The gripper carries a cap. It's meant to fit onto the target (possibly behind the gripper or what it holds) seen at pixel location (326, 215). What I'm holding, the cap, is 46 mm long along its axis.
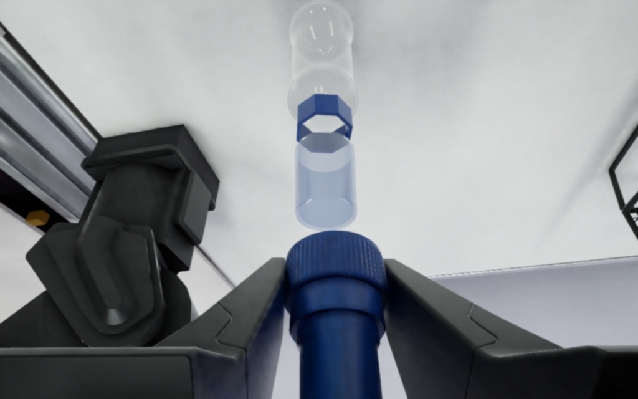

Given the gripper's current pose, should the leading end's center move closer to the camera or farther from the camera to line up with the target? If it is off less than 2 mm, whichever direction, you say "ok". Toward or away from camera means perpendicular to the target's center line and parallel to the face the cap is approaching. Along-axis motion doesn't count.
farther

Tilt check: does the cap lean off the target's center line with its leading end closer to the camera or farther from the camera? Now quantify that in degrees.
11 degrees farther

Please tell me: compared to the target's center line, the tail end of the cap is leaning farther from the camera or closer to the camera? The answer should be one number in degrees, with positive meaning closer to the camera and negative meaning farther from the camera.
11

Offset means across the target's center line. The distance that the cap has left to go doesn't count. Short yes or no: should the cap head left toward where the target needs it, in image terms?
Yes

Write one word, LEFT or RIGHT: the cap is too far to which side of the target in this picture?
RIGHT
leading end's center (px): x=334, y=262
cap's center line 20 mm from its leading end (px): x=337, y=326
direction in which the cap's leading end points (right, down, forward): [-0.01, -0.67, 0.74]
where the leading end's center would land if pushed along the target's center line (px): x=331, y=208
